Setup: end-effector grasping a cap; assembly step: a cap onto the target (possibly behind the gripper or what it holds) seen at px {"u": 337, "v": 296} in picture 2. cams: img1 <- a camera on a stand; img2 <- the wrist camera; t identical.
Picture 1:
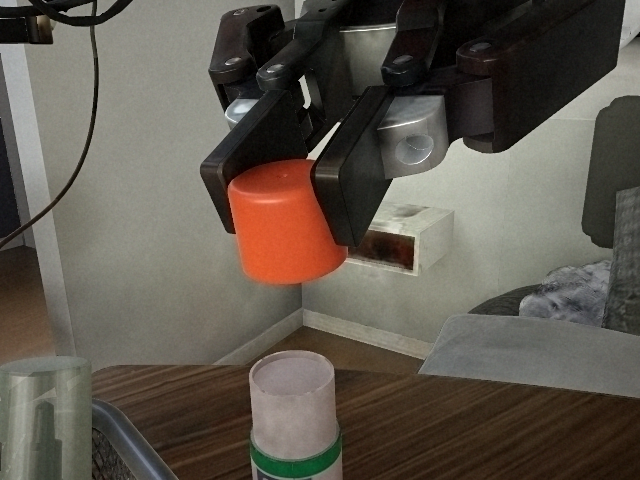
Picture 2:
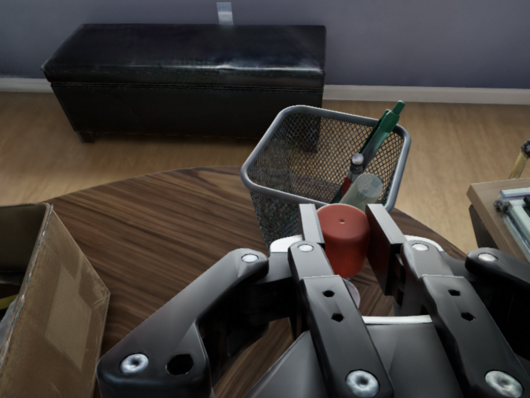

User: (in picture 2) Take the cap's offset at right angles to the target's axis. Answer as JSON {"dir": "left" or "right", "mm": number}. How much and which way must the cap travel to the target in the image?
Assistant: {"dir": "right", "mm": 4.3}
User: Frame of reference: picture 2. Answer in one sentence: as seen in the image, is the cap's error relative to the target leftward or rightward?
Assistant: Its error is leftward.
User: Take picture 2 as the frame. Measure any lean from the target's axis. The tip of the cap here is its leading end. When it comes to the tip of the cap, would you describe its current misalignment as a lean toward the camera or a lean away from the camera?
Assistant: Toward
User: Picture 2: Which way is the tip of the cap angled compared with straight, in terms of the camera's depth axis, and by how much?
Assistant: Toward the camera, 9°
